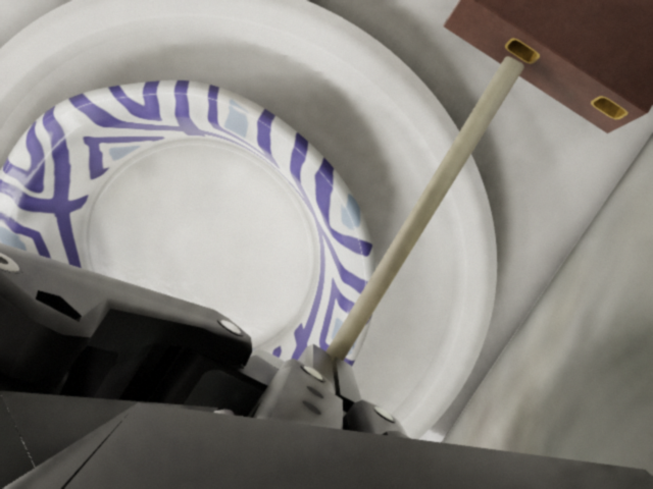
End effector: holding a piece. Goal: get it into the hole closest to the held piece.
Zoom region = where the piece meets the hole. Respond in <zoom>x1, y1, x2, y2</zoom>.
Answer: <zoom>470, 20, 580, 130</zoom>
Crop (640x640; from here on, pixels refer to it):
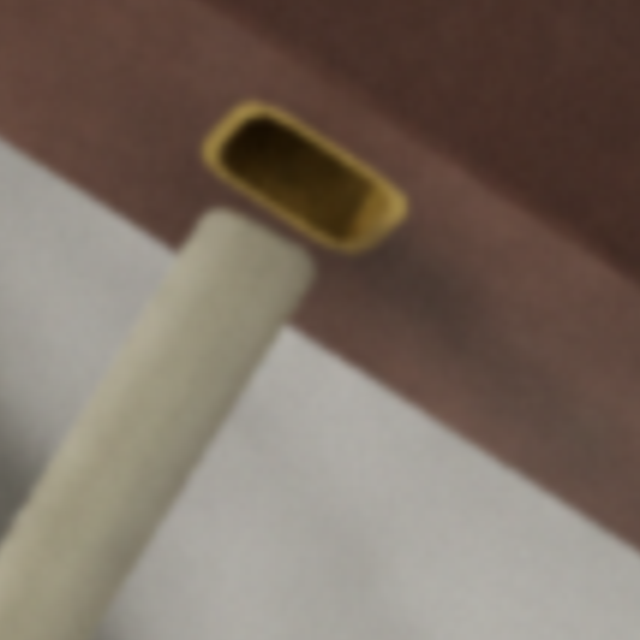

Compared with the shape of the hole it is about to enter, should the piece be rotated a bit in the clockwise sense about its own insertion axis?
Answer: Yes

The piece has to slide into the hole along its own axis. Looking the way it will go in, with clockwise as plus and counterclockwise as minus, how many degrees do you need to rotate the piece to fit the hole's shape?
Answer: +8°

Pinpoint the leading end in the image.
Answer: (258, 247)

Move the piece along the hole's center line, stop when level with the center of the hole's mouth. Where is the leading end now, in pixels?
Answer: (302, 175)

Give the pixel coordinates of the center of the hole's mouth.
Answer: (303, 179)

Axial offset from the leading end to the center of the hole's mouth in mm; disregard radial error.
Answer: 4 mm

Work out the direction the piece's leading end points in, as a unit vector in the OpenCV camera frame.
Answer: [0.53, -0.83, 0.15]

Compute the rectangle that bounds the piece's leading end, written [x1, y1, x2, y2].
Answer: [197, 203, 320, 290]

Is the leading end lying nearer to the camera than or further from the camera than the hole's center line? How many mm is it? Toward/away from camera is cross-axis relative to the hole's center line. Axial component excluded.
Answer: 0 mm

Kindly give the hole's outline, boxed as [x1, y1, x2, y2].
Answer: [217, 115, 390, 241]

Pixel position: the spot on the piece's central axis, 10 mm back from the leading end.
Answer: (158, 408)

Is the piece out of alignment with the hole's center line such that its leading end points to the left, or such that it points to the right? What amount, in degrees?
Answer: 0 degrees
